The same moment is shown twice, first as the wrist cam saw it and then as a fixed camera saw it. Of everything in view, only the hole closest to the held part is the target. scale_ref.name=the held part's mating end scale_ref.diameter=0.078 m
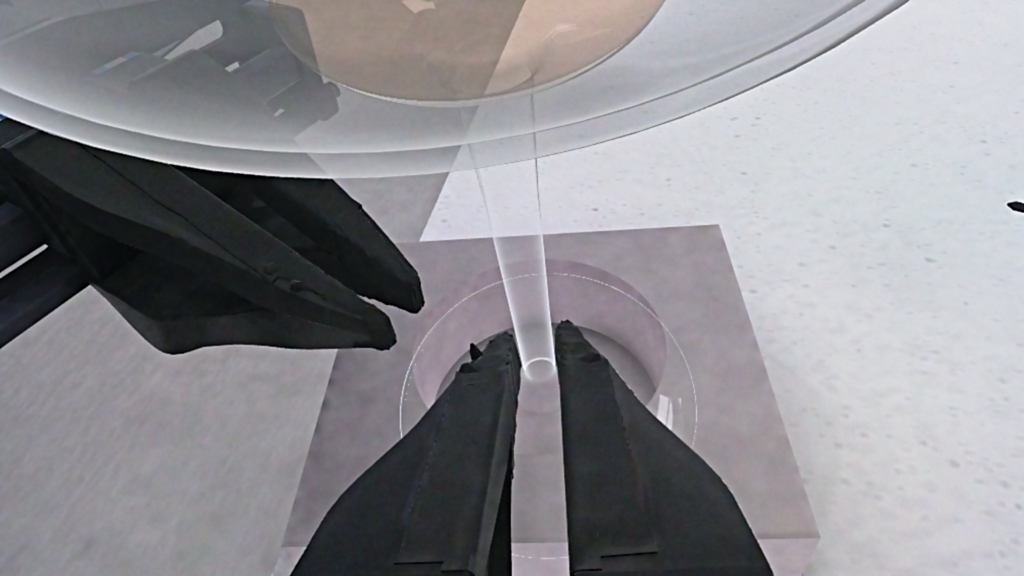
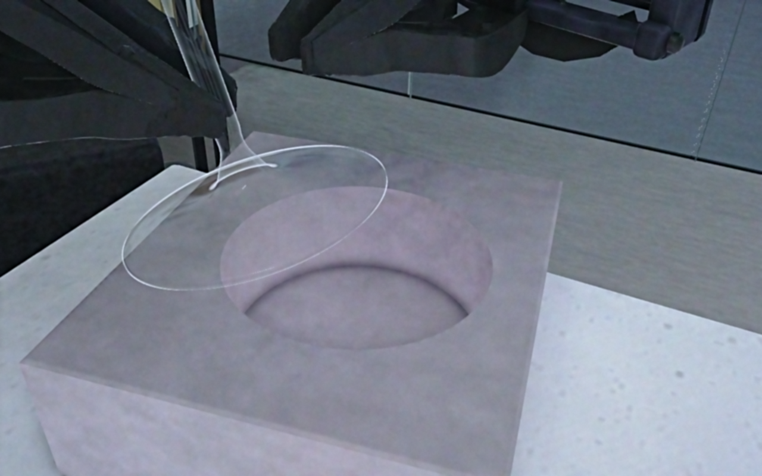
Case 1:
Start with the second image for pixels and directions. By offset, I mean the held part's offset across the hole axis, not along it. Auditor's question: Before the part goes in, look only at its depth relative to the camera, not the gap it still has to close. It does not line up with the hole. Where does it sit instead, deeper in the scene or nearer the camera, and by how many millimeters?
Deeper in the scene, 9.0 mm
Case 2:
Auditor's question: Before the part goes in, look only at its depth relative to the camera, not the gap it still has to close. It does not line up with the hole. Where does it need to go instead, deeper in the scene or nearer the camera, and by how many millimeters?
Nearer the camera, 9.0 mm
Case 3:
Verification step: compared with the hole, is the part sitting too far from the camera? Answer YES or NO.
YES
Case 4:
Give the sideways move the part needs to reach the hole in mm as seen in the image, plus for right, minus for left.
+28.5 mm
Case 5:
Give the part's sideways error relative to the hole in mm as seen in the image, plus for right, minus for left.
-28.5 mm
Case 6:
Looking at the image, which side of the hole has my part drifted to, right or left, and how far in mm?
Left, 28.5 mm
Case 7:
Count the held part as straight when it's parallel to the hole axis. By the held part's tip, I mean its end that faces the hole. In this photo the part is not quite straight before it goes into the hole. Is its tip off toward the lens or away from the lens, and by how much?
Toward the lens, 5.7°
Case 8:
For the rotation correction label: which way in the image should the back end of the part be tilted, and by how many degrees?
Right, 14.6°
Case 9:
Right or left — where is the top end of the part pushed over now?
It is pushed over to the left.
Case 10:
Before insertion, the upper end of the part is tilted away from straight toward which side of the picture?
Left
